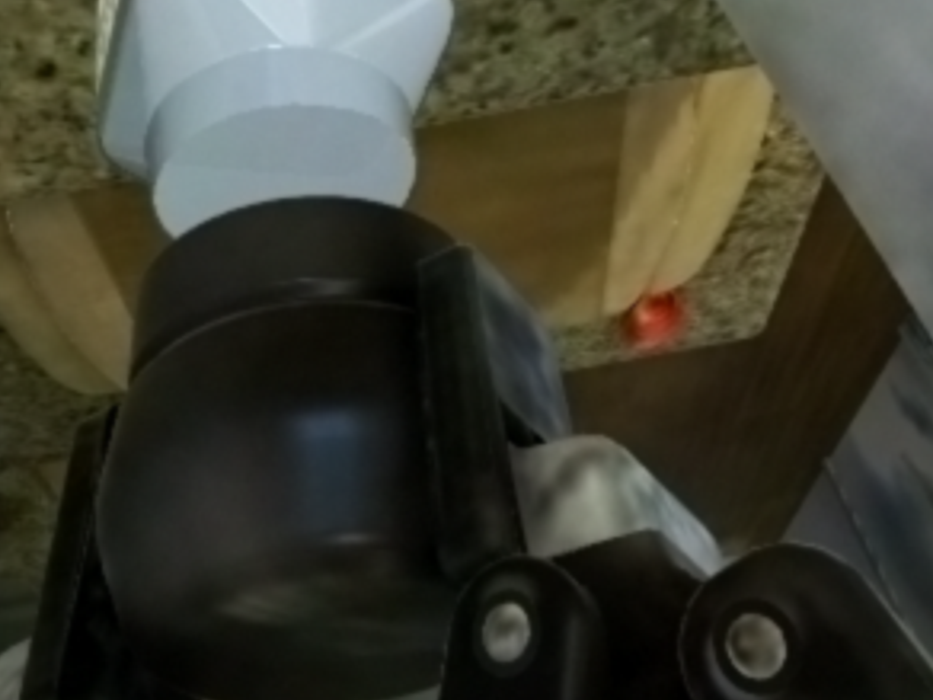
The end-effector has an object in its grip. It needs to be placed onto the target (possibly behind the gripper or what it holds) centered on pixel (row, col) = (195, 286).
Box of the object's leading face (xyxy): [135, 192, 478, 395]
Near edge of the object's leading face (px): (292, 192)
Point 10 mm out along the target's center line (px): (294, 249)
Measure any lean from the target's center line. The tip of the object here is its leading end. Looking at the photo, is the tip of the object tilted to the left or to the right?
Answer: To the right.
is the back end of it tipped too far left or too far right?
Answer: left
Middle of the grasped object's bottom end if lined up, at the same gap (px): (304, 322)
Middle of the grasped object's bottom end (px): (308, 304)
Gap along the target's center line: 22.2 mm
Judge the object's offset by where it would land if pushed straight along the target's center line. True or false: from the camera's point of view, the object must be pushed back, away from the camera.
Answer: True
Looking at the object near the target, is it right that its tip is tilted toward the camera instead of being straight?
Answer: No
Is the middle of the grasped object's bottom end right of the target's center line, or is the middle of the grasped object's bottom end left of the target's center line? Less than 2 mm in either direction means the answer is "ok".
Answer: ok
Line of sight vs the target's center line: 54°
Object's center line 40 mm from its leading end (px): (334, 615)
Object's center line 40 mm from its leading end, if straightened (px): (356, 621)
